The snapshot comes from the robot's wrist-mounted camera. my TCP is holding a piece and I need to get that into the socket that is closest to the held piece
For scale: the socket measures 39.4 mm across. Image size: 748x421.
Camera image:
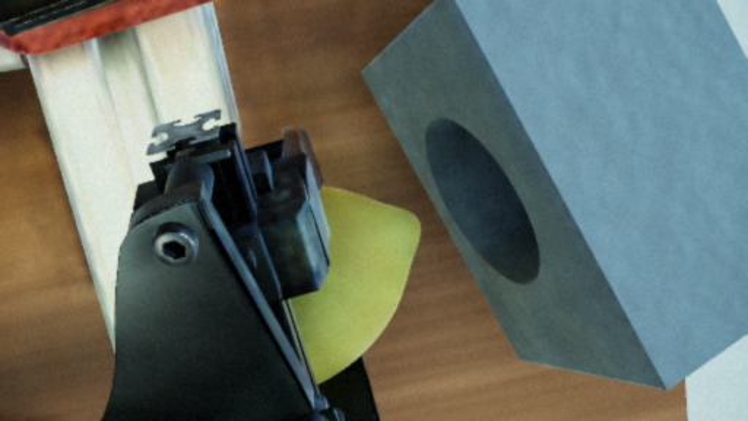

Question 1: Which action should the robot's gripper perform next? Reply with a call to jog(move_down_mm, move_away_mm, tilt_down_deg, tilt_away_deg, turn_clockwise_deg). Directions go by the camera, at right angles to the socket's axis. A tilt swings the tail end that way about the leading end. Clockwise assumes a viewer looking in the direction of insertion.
jog(3.2, -2.7, 4, -11, 0)
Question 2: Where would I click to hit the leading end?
[419, 220]
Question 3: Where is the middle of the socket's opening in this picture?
[479, 202]
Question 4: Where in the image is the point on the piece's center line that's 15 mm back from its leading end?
[354, 253]
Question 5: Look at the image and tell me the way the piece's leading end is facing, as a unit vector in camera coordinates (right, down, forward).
[0.89, -0.45, 0.06]
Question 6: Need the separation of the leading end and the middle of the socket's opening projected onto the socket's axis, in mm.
12.4 mm
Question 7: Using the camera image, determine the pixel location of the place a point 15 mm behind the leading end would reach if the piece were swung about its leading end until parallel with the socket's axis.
[358, 256]
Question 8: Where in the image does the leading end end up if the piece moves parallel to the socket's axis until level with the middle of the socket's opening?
[467, 192]
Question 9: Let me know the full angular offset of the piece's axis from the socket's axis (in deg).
11.6 deg
